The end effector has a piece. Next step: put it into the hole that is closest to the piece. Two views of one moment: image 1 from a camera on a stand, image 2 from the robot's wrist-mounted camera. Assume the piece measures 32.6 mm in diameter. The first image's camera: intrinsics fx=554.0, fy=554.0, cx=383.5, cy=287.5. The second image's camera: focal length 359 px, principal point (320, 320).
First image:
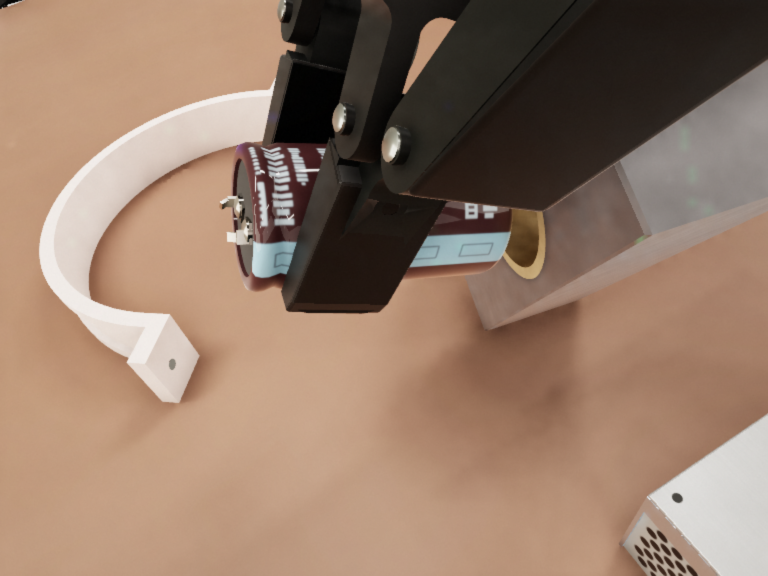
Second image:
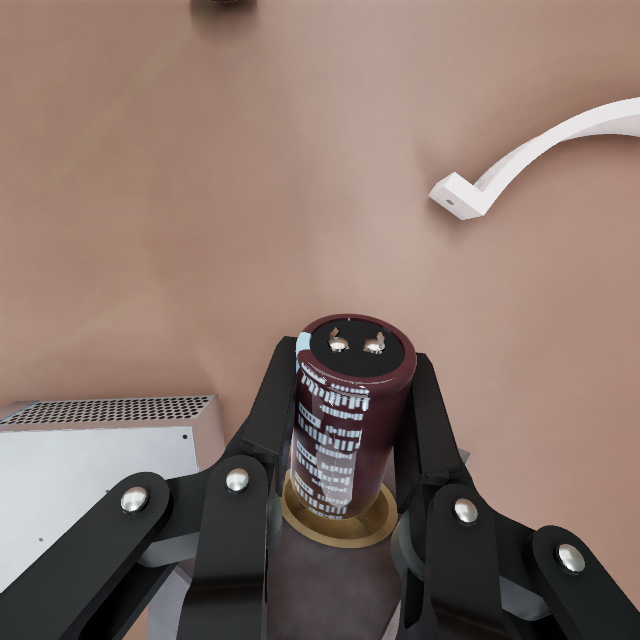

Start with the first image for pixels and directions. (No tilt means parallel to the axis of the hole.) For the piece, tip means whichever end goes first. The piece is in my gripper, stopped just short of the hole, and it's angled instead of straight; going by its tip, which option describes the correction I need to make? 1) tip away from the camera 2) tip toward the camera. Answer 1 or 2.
2
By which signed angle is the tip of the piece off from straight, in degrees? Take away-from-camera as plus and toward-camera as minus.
+17.7°
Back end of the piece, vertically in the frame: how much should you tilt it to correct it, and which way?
13.6°, down
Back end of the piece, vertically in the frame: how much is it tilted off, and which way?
13.6°, up
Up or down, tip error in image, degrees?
Down 13.6°
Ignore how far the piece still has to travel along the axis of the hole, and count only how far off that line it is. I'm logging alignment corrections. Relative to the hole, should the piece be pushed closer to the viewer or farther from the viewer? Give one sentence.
It should be pushed farther from the viewer.
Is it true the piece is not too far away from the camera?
Yes
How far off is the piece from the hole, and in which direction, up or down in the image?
1 mm down
